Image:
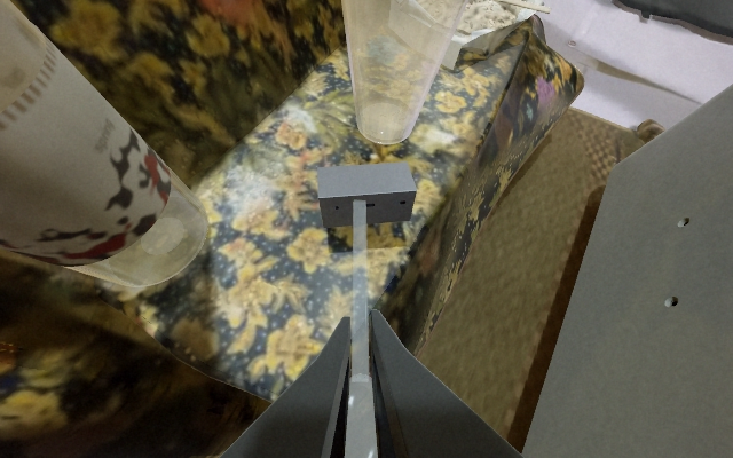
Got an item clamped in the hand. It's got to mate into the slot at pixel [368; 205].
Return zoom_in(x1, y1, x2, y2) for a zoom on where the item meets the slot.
zoom_in(280, 150, 400, 270)
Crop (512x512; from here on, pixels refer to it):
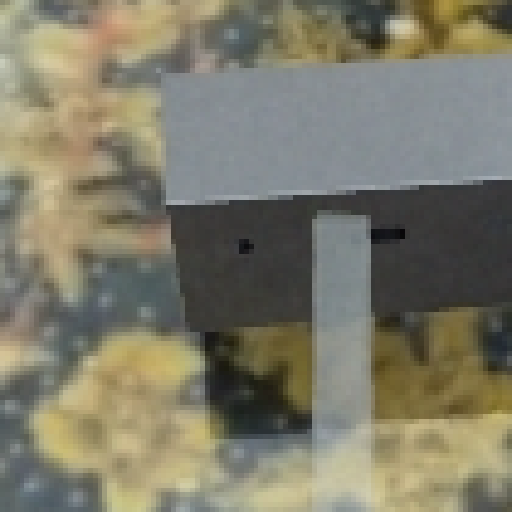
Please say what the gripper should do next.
Swing the item's tail end 7.3° to the right and 9.3° toward the viewer, pivoting on its leading end. Turn it 6.7° anticlockwise, as seen from its tail end. Shift the item 4 mm to the right and 8 mm away from the viewer. Then guide it straight in.
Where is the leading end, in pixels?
(342, 215)
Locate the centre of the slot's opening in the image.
(378, 235)
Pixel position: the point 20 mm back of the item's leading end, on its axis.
(342, 355)
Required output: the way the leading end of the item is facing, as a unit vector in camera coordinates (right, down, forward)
[-0.02, -0.88, 0.48]
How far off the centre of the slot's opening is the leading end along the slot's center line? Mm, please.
3 mm
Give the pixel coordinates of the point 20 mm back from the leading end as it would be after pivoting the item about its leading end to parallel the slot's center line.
(361, 338)
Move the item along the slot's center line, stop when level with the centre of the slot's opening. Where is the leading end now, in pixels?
(339, 199)
